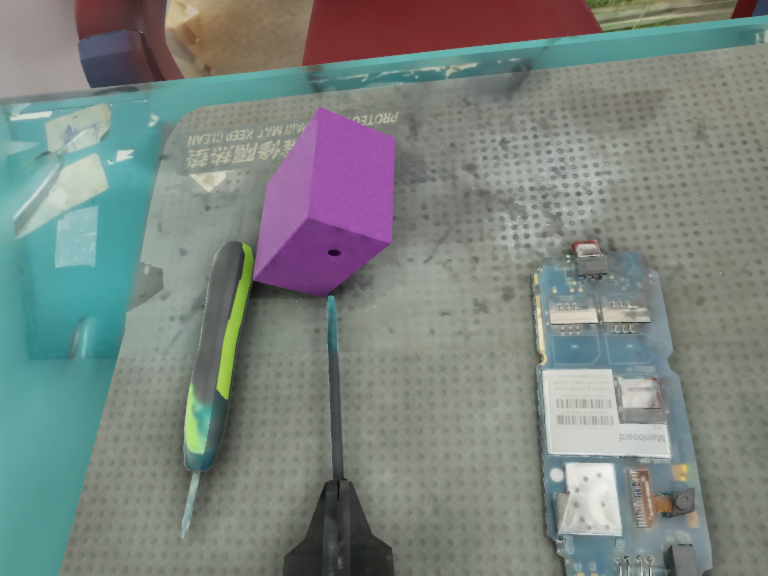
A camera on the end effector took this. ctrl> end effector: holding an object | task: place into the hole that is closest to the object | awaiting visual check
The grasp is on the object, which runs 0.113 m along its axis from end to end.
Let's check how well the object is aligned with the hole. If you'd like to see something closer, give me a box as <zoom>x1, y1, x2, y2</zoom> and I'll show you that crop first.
<zoom>230, 200, 400, 370</zoom>
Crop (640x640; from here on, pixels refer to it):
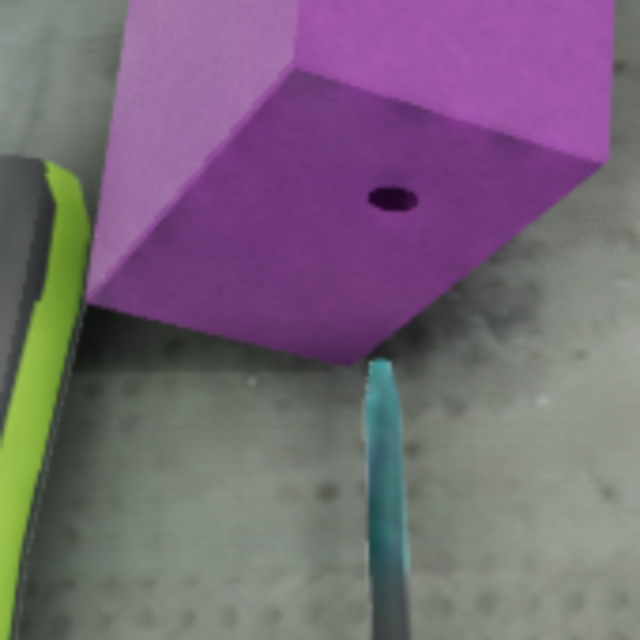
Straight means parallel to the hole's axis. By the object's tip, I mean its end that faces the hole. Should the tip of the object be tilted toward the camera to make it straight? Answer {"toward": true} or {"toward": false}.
{"toward": false}
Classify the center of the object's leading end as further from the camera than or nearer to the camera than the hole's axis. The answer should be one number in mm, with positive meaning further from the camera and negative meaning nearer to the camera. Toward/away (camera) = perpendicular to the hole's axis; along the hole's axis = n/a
8
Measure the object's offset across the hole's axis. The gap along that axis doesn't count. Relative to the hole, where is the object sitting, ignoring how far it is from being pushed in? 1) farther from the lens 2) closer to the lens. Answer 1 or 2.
1
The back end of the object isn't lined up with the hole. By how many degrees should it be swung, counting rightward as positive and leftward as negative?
-7°
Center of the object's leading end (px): (380, 362)
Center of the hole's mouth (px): (393, 199)
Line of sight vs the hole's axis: 62°
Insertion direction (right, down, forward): [0.03, -0.91, 0.41]
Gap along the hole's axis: 13 mm
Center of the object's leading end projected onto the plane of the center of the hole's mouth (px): (390, 239)
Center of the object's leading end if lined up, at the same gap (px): (382, 327)
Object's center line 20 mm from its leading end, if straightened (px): (363, 564)
